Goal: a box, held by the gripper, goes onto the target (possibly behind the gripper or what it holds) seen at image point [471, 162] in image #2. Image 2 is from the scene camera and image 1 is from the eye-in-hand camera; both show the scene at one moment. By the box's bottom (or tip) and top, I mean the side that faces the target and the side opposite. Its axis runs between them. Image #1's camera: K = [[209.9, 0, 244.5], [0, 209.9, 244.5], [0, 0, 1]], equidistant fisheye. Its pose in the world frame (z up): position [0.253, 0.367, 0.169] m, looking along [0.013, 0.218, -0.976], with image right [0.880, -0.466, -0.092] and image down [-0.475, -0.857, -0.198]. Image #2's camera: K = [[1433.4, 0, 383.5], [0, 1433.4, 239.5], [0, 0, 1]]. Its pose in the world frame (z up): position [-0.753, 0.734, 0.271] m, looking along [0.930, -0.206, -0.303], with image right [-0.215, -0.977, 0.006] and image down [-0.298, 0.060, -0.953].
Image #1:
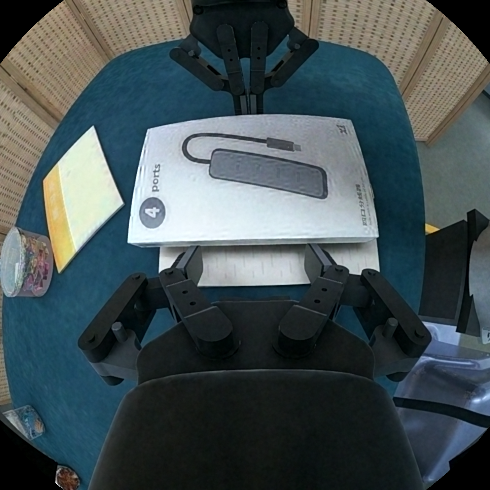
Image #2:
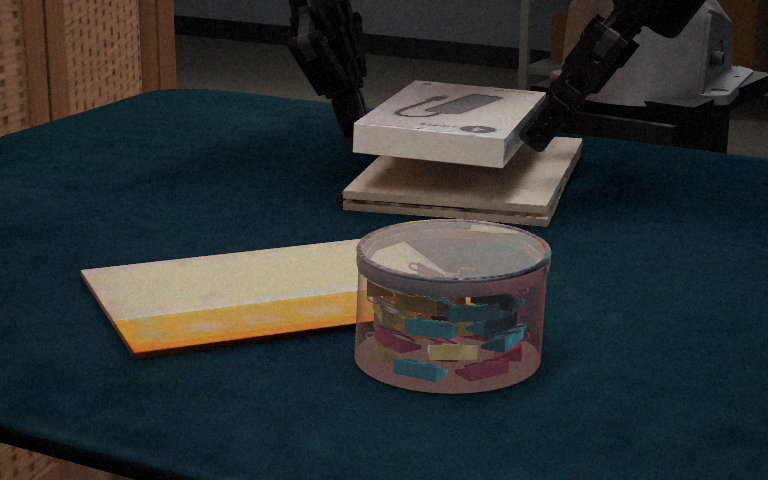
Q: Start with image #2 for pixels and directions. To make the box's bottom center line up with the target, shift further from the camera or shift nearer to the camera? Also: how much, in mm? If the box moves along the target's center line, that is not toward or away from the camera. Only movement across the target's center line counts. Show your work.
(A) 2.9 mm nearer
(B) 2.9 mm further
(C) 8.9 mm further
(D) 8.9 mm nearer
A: Image #2: bottom at (455, 133), target at (471, 162)
Image #1: bottom at (253, 179), target at (267, 202)
Let g be the gap along the axis, d the offset away from image #2's camera, and s the offset to the right in image #2
s ≈ -13.4 mm
In image #2 it looks 21.8 mm out along the axis: 0.97 g + 0.25 d = 21.8
In image #1 it looks -12.2 mm across the axis (right is positive): 0.96 d + 0.27 s = -12.2
Solving: g = 24.8 mm, d = -8.9 mm
Answer: C

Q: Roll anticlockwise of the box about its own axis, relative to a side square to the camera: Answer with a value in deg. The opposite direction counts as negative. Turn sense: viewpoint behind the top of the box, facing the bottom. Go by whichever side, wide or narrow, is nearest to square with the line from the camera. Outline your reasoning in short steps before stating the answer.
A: Across its bottom, its midline runs from (386, 126) to (525, 140)
Square to the camera, that would run from (383, 129) to (526, 137)
So it's rolled about 11° clockwise
Answer: -11

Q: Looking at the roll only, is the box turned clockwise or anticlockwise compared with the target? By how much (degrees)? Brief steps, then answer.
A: Across its bottom, its midline runs from (386, 126) to (525, 140)
Matched to the target, that would run from (385, 126) to (525, 140)
So it's rolled about 0°
Answer: 0 deg

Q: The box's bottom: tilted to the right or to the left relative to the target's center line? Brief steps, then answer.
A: Bottom at (455, 133)
20 mm back along its center line: (456, 108)
If it were straight, that would be at (455, 108)
The difference has a component of 1.0 px to the right
At about 1.31 px/mm, that's 1.0 / 1.31 = 0.8 mm
Its top leans asin(0.8 / 20) = 2° that way, so its bottom points to the left
Answer: Left

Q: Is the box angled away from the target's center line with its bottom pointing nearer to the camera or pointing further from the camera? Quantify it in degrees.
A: 1 deg nearer
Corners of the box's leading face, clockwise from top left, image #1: (156, 141), (348, 134), (370, 242), (141, 247)
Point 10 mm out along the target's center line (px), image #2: (471, 150)
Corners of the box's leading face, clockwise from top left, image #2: (351, 152), (415, 104), (545, 117), (502, 168)
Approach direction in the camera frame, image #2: [-0.01, 0.95, 0.30]
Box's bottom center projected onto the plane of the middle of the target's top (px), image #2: (454, 164)
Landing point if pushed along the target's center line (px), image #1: (255, 192)

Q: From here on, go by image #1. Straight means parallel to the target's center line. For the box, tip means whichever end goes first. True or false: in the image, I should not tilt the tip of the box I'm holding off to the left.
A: True

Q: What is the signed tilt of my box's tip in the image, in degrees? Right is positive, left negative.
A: -2°

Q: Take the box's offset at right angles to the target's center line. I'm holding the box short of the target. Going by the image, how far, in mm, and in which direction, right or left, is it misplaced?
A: 11.4 mm, left

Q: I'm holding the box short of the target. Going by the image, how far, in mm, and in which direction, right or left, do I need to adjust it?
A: 11.4 mm, right
